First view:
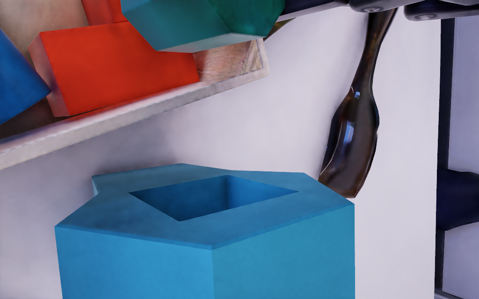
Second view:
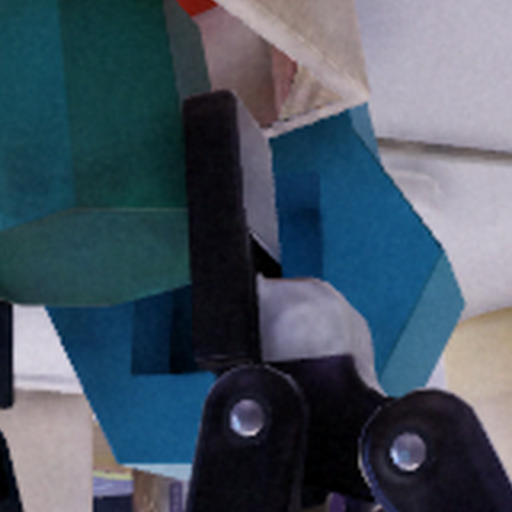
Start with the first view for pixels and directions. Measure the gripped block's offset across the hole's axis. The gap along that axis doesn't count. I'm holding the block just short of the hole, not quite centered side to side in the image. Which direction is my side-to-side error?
Rightward.
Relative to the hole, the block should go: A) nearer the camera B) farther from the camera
A
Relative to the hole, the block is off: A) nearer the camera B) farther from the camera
B
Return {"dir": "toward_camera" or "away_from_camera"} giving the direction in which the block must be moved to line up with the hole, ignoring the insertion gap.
{"dir": "toward_camera"}
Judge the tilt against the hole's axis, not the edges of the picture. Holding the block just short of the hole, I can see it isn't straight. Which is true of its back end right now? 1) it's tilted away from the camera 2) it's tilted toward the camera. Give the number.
2
